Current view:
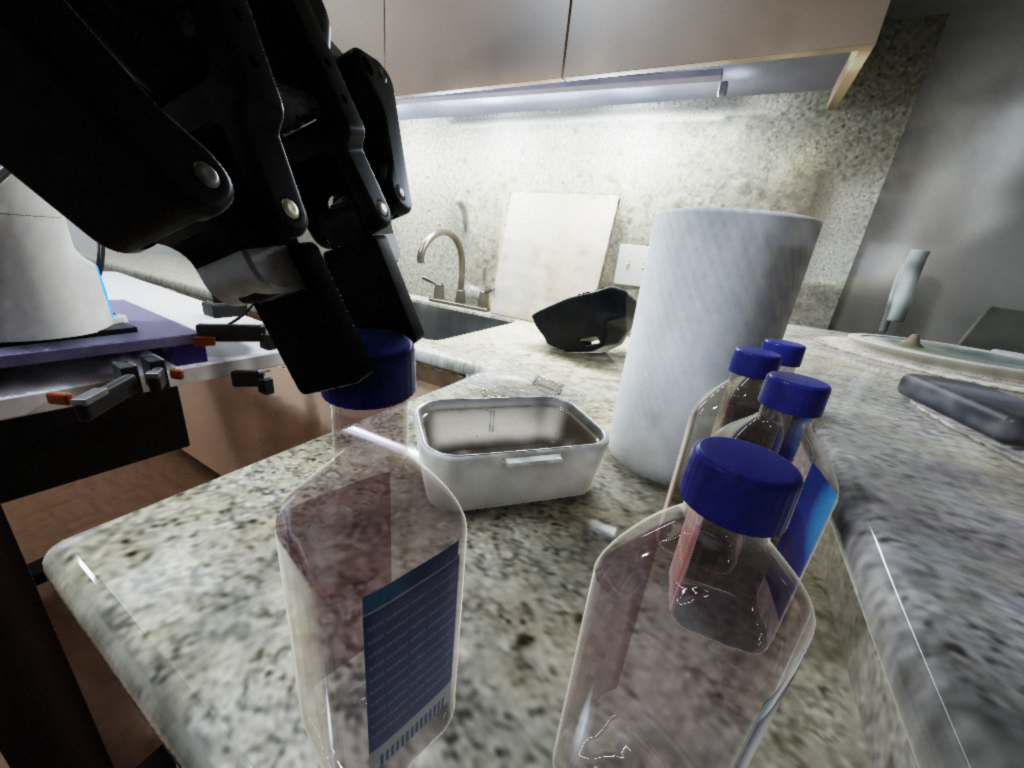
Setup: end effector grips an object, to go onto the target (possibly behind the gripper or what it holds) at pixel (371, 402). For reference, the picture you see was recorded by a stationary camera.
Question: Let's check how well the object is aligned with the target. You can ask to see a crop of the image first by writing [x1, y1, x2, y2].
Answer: [260, 290, 420, 450]
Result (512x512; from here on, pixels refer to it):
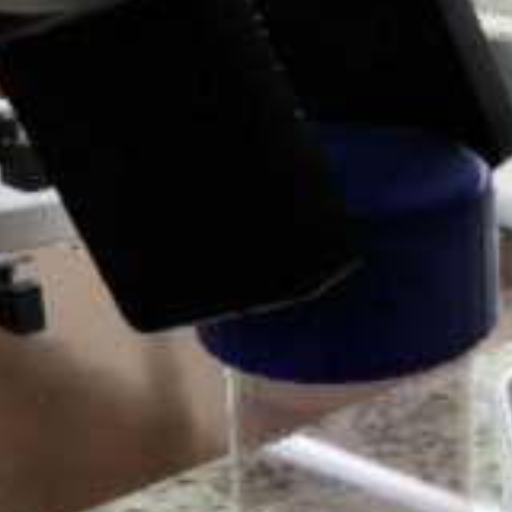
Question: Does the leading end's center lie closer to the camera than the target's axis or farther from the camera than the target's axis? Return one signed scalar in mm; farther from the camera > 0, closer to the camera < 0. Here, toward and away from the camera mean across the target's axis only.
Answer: -0.3
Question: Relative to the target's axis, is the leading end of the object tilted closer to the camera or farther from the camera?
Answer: farther
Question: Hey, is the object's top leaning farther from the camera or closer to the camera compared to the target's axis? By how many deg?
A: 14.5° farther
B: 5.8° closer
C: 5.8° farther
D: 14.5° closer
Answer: B
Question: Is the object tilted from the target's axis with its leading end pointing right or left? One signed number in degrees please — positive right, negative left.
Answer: 2.0
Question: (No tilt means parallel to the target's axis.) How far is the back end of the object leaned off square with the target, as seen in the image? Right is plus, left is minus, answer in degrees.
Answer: -2.0°
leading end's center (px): (353, 311)
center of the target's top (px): (355, 359)
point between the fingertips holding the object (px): (354, 232)
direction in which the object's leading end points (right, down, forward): [-0.10, 0.89, 0.44]
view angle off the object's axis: 63.0°
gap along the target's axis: 5.7 mm
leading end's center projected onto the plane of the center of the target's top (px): (354, 360)
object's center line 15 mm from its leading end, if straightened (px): (349, 177)
